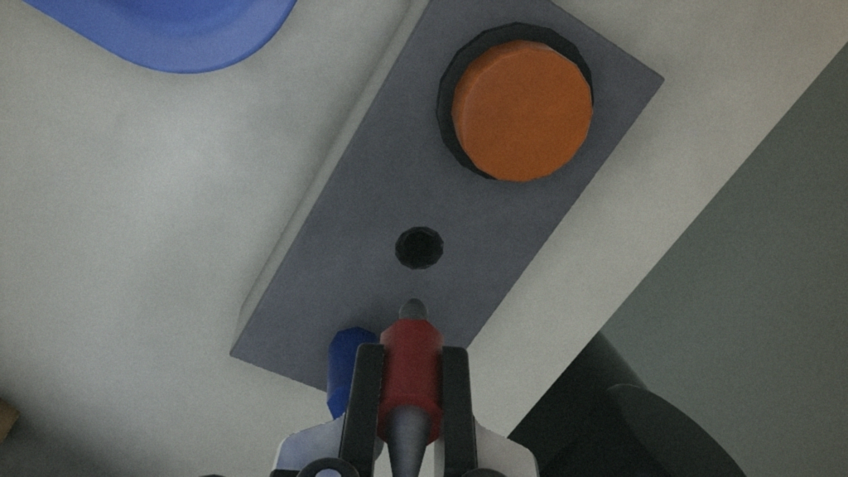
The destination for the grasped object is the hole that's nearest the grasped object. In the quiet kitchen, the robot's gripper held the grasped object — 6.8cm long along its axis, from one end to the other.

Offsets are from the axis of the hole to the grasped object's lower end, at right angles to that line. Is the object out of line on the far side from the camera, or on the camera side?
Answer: On the far side from the camera, 4.9 mm.
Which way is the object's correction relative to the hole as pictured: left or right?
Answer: Right
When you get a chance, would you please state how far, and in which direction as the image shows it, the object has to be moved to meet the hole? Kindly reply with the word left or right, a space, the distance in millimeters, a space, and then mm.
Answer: right 4.8 mm
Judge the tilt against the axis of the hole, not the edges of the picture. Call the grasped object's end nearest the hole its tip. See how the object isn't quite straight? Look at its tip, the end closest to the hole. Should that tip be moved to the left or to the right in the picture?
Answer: Left
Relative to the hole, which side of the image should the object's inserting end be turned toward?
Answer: Left
